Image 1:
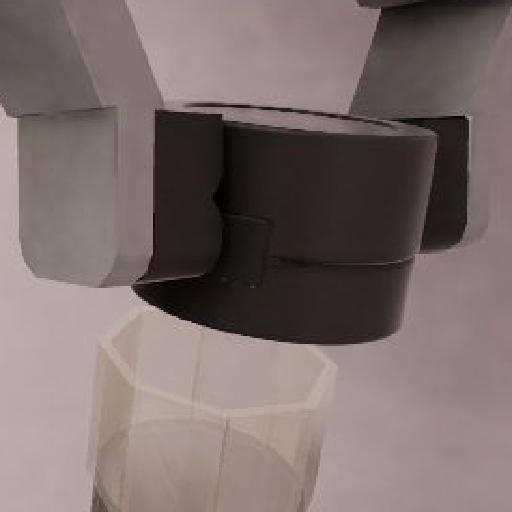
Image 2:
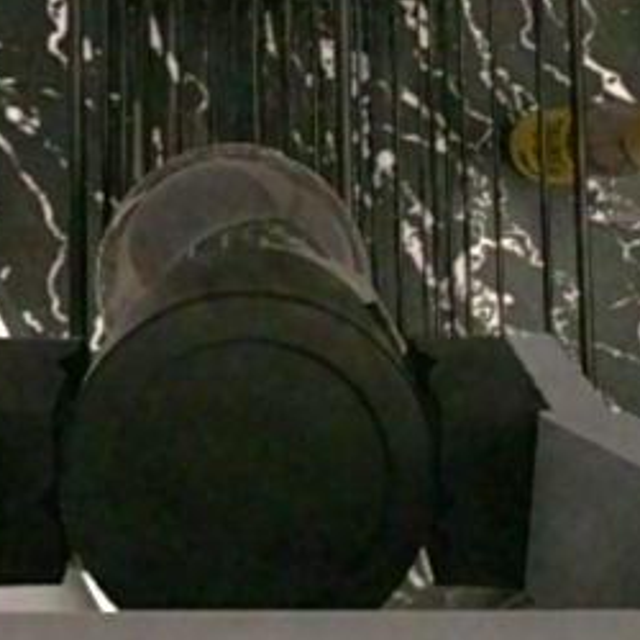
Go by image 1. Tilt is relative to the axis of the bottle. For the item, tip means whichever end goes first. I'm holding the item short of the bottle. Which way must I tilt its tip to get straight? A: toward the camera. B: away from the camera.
B
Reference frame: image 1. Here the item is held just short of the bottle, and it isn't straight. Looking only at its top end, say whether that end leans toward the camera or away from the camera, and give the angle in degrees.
Away from the camera, 8°
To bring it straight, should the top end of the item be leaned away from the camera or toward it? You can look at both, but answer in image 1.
Lean it 8 degrees toward the camera.
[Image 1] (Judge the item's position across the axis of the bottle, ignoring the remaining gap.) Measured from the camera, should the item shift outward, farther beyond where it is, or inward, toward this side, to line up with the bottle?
Inward
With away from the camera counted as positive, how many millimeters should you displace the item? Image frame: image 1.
-4.6 mm
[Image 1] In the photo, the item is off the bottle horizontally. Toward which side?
The right side
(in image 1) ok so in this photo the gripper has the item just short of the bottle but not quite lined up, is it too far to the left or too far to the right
too far to the right
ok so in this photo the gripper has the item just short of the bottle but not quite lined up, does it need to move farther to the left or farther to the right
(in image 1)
farther to the left
